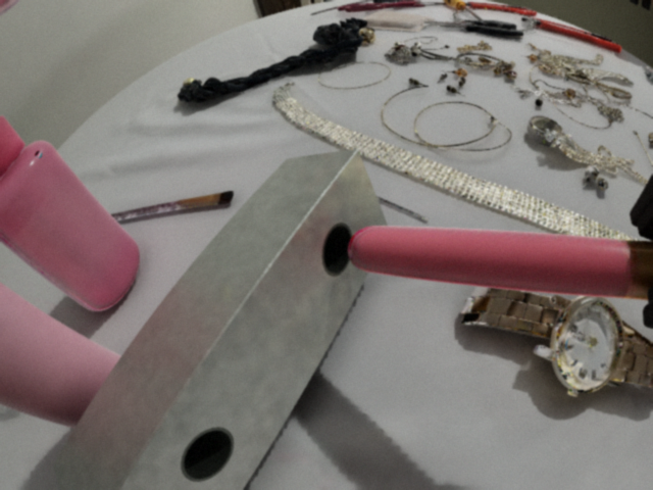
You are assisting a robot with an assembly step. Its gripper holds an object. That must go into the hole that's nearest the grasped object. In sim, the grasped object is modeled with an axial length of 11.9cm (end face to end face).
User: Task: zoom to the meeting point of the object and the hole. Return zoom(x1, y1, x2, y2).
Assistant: zoom(280, 100, 540, 360)
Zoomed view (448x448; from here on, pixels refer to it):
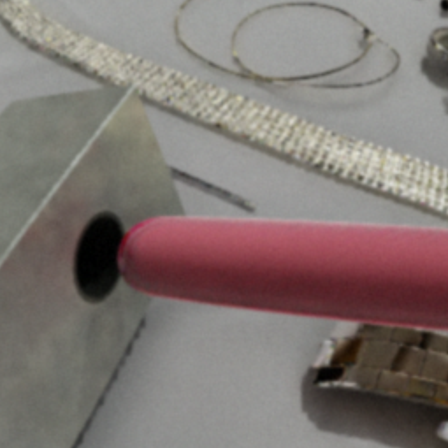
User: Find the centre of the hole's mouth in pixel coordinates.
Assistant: (101, 257)
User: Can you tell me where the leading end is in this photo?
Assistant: (123, 253)
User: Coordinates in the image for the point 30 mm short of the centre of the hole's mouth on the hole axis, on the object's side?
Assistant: (281, 275)
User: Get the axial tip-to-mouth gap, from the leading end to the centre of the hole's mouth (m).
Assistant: 0.0027 m
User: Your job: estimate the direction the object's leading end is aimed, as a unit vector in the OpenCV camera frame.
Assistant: [-0.77, -0.06, 0.63]
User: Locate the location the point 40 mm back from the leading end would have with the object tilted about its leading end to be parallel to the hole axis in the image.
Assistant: (375, 277)
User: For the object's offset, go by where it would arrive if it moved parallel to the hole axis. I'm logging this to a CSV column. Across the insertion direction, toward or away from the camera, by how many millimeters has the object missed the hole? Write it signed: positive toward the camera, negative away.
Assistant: -2.3
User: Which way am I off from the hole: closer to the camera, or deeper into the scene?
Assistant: Deeper into the scene.
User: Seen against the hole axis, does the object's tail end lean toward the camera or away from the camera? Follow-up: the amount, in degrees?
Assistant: Toward, 2°
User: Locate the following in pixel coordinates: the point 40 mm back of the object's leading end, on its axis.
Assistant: (374, 273)
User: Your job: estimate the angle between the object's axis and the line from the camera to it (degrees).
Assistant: 56°
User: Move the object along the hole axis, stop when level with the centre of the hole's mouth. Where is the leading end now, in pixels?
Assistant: (109, 252)
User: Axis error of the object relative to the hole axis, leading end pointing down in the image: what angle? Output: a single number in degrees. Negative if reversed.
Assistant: 1
